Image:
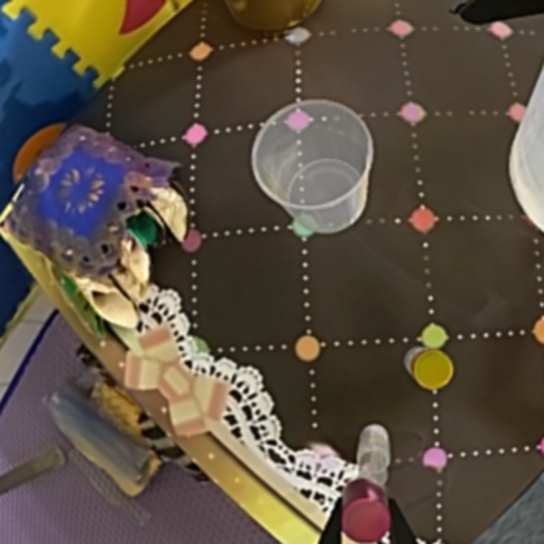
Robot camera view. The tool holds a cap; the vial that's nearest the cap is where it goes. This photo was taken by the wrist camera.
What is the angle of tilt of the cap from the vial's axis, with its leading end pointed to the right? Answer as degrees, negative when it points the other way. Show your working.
Leading end at [363, 499]
20 mm back along its center line: [365, 518]
If it were straight, that would be at [361, 518]
The difference has a component of 4.4 px to the right
At about 3.05 px/mm, that's 4.4 / 3.05 = 1.4 mm
Its rear end leans asin(1.4 / 20) = 4° that way, so its leading end points to the left
So: -4
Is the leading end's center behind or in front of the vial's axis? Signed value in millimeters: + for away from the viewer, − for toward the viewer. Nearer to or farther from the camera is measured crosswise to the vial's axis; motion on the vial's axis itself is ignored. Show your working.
Leading end at [363, 499], vial at [372, 475]
Gap along the axis ≈ 29.6 mm
Pushed straight on, it lands at [365, 476]
Its miss has a component of 1.4 px away from the viewer
Scale that way ≈ 2.18 px/mm
Offset = 1.4 / 2.18 = 0.6 mm
So: 0.6
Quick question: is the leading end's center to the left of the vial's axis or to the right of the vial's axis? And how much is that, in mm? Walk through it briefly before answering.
Leading end at [363, 499], vial at [372, 475]
Gap along the axis ≈ 29.6 mm
Pushed straight on, it lands at [365, 476]
Its miss has a component of 7.7 px to the left
Scale that way ≈ 2.32 px/mm
Offset = 7.7 / 2.32 = 3.3 mm
So: 3.3 mm left
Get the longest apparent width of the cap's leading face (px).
45
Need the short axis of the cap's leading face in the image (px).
42
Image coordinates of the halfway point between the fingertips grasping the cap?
[365, 499]
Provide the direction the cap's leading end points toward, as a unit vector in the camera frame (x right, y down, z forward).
[-0.03, 0.03, 1.00]
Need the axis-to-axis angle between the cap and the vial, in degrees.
4
